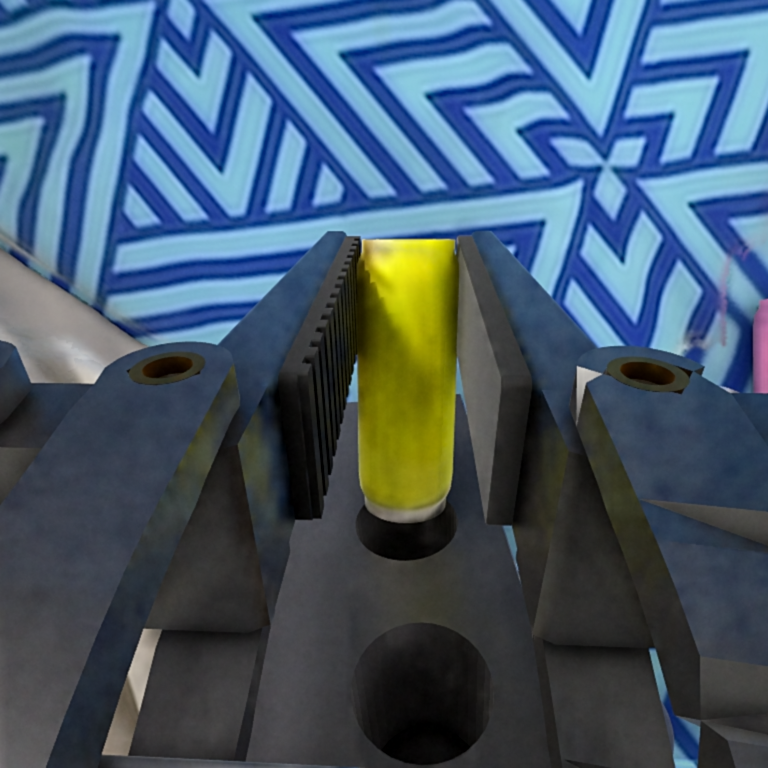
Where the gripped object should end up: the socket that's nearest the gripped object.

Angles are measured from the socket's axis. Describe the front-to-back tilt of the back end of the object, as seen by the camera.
Leaning away from the camera
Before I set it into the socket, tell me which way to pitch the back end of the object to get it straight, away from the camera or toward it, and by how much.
Toward the camera by 13°
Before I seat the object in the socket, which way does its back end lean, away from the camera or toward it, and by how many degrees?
Away from the camera, by 13 degrees.
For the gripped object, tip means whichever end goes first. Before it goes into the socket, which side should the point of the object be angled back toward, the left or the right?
It should be angled back toward the right.
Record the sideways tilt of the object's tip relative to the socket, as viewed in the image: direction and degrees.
Left, 4°
